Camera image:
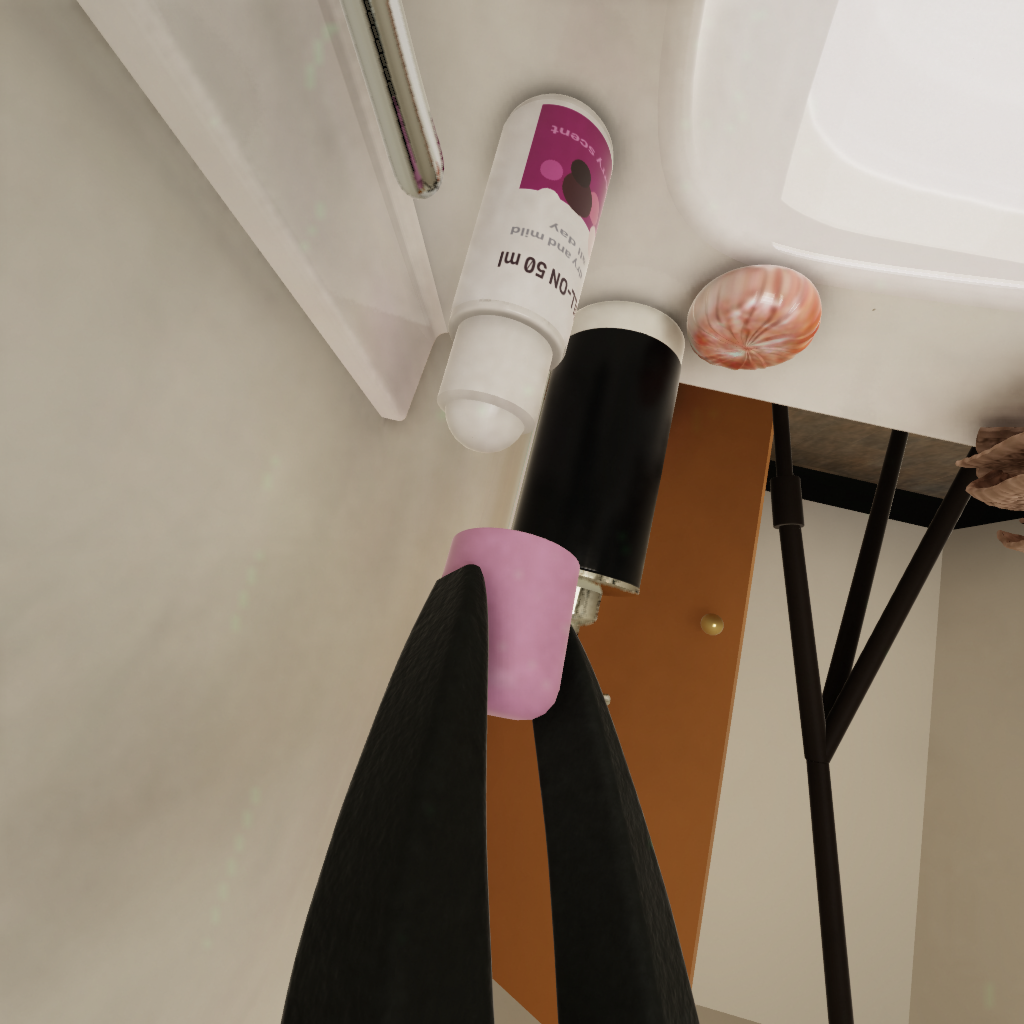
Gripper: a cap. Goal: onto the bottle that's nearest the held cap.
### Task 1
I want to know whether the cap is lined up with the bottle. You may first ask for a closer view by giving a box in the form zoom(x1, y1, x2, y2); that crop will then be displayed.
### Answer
zoom(340, 350, 720, 730)
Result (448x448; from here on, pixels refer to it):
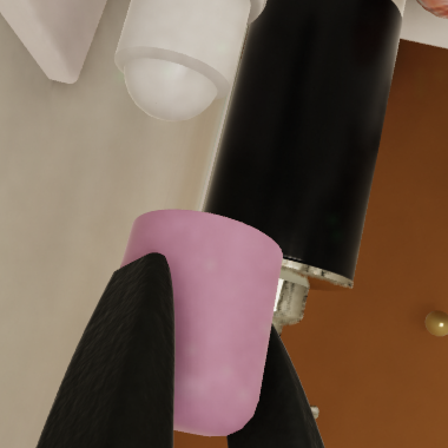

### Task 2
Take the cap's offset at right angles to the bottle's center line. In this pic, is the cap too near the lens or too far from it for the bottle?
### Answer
Too near

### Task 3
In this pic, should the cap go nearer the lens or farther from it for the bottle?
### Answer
Farther

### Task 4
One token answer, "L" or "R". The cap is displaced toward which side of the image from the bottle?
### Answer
R

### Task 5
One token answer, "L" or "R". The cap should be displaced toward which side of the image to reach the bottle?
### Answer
L

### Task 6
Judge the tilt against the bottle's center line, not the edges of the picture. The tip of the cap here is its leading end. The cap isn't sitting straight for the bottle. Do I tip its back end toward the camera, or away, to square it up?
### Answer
Away
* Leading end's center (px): [206, 243]
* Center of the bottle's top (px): [160, 117]
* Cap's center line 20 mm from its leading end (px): [188, 324]
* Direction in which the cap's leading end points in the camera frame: [0.21, -0.88, 0.43]
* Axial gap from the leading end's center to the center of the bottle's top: 28.0 mm
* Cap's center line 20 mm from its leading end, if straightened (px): [186, 326]
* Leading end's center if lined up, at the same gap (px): [131, 224]
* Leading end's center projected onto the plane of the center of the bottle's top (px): [233, 134]
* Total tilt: 15.1°
